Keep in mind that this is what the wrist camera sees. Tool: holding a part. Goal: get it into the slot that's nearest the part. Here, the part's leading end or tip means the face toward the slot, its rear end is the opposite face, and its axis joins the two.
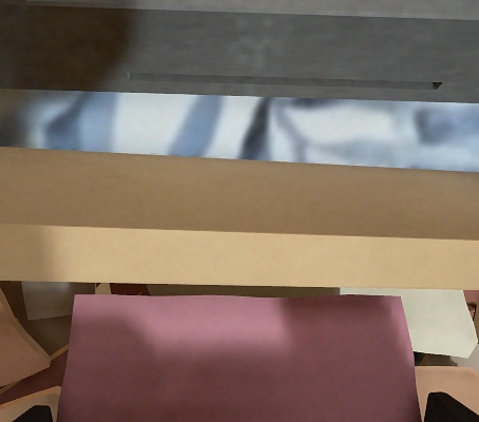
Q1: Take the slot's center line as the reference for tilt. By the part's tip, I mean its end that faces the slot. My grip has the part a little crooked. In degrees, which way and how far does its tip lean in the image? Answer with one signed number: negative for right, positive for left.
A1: 2°
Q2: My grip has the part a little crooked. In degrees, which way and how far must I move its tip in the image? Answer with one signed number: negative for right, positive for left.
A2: -2°
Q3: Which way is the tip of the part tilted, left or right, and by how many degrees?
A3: Left, 2 degrees
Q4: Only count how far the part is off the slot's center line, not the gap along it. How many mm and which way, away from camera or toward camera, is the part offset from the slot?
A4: 2 mm away from the camera.
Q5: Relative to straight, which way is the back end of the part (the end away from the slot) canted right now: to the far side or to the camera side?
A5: Camera side
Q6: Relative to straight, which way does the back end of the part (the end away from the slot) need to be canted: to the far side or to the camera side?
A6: Far side
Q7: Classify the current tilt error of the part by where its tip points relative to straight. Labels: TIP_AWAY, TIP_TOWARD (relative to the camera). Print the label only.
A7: TIP_AWAY
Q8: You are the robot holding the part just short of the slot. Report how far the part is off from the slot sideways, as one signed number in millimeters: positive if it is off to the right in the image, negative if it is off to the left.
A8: -10 mm
